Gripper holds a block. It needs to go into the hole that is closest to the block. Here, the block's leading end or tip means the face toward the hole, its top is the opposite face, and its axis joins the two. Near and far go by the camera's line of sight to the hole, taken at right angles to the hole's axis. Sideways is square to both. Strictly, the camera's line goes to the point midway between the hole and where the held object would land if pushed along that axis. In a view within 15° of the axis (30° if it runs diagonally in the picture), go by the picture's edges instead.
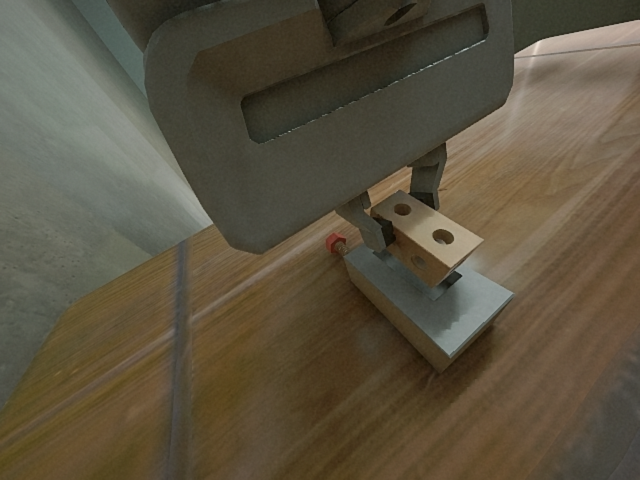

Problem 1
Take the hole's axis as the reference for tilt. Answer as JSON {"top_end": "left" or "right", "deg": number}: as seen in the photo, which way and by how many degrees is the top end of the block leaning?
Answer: {"top_end": "right", "deg": 11.0}

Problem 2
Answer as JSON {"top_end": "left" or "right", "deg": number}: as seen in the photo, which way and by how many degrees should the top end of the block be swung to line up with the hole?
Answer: {"top_end": "left", "deg": 11.0}
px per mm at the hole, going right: 1.4
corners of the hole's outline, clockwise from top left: (371, 252), (396, 235), (463, 275), (433, 301)
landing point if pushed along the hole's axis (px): (409, 261)

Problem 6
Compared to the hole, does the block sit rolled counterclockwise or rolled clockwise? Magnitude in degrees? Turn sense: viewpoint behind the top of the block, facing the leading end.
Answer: counterclockwise, 1.0°
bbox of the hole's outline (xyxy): [371, 235, 463, 301]

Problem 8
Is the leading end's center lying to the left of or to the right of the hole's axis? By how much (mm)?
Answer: left, 1.7 mm
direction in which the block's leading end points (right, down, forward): [0.15, 0.57, 0.81]
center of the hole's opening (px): (411, 262)
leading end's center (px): (410, 247)

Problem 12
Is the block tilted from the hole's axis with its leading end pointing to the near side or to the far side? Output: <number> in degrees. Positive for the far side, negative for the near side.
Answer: +6.7
